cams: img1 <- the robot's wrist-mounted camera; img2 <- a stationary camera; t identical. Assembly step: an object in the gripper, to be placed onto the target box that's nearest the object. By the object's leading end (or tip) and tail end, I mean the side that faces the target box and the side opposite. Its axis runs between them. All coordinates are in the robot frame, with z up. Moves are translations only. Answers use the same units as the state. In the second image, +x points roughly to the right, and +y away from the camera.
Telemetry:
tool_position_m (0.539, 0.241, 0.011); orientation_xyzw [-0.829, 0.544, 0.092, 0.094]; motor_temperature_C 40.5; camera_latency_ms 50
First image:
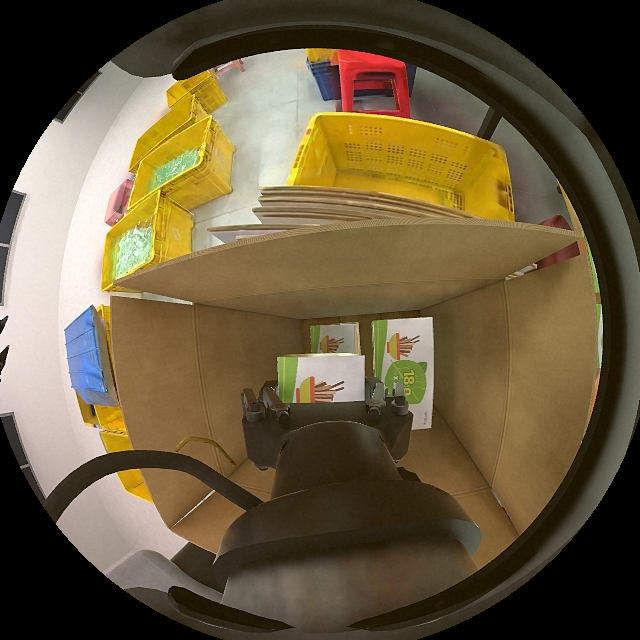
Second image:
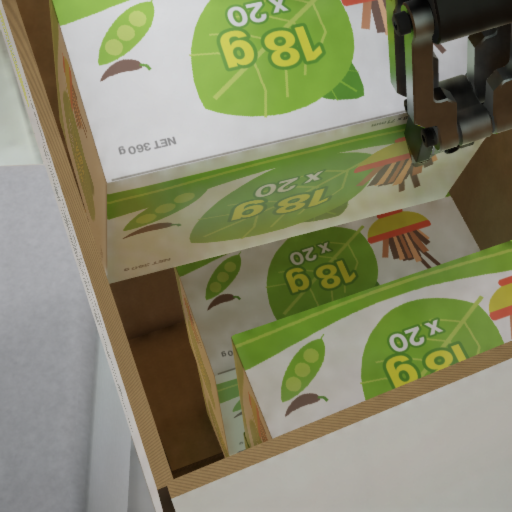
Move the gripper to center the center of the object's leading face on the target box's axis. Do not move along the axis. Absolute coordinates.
(0.570, 0.253, 0.011)
